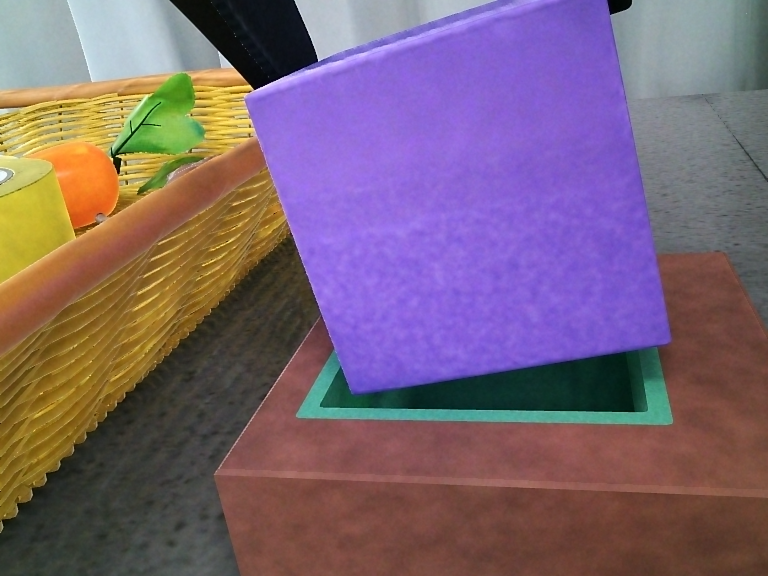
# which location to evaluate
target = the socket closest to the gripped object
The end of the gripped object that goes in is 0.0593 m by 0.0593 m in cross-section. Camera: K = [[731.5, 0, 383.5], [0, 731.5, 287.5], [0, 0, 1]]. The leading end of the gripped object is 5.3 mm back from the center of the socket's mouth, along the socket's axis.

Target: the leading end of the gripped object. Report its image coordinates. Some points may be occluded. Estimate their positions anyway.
x=510, y=304
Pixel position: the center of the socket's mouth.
x=489, y=333
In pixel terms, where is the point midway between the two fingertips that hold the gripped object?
x=447, y=52
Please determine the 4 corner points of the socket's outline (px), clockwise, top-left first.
x=386, y=281, x=624, y=274, x=649, y=412, x=318, y=407
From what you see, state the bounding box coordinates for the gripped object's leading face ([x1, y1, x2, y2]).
[351, 229, 674, 399]
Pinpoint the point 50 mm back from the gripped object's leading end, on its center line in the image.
x=448, y=76
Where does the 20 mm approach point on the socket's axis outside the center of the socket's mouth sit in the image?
x=482, y=247
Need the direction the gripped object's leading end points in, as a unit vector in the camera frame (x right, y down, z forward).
[0.30, 0.89, 0.34]
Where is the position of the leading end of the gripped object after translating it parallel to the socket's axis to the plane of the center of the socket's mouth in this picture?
x=512, y=326
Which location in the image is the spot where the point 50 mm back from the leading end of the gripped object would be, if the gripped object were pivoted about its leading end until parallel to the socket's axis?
x=495, y=67
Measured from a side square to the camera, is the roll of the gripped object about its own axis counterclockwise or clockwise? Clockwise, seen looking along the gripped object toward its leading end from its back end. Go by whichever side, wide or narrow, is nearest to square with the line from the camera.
clockwise
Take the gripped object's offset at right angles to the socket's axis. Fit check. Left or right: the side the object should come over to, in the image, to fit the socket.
Left
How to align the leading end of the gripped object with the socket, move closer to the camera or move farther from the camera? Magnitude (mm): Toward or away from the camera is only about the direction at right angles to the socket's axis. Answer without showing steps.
closer, 2.4 mm
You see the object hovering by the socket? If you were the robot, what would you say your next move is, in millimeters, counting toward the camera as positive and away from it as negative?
+2.4 mm
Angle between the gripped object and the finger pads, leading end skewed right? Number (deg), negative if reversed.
0
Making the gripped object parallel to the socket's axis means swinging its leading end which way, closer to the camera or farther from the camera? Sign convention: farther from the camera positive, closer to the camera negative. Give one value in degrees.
1
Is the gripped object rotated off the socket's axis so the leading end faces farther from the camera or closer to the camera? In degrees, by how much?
closer, 1°
